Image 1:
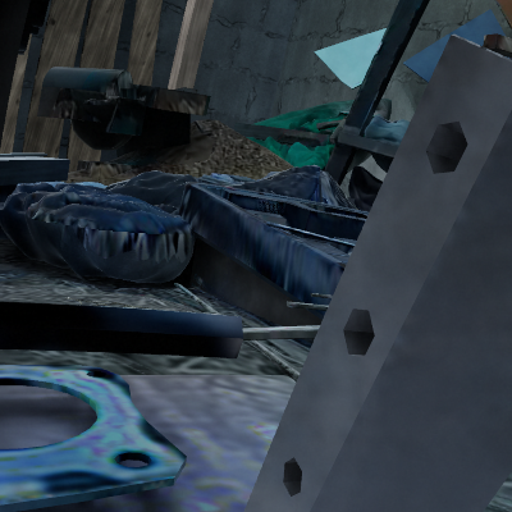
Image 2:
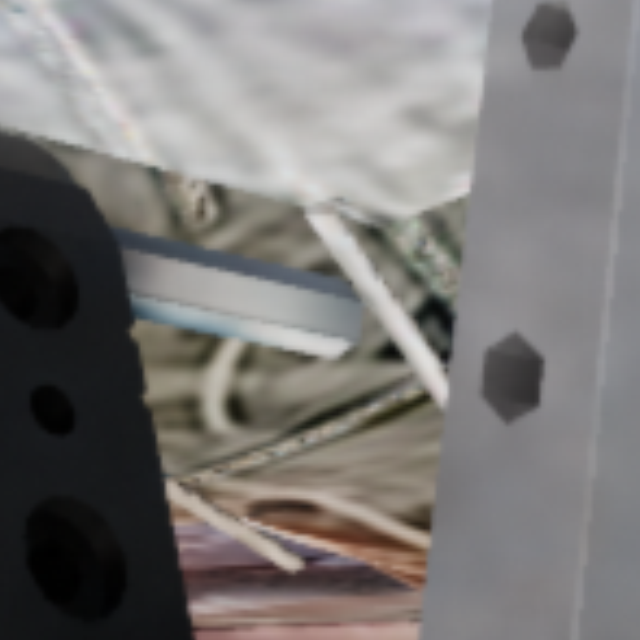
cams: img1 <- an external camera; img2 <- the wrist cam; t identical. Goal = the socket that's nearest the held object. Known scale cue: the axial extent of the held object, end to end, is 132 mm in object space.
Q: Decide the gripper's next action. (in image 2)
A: Swing the held object's tail end 3.1 deg away from the camera, pivoting on its leading end. Move the held object 1.8 mm down in the image. Then slide it straight in.
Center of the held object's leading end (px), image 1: x=234, y=336
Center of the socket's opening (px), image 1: x=358, y=332
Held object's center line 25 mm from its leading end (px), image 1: x=31, y=326
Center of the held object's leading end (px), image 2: x=338, y=318
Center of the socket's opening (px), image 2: x=511, y=377
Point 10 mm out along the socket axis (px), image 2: x=416, y=358
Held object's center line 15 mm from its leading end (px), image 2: x=185, y=285
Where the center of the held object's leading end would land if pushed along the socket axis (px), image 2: x=513, y=354
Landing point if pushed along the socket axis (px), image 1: x=354, y=343
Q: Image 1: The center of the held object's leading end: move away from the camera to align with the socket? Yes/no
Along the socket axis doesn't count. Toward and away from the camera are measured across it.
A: No
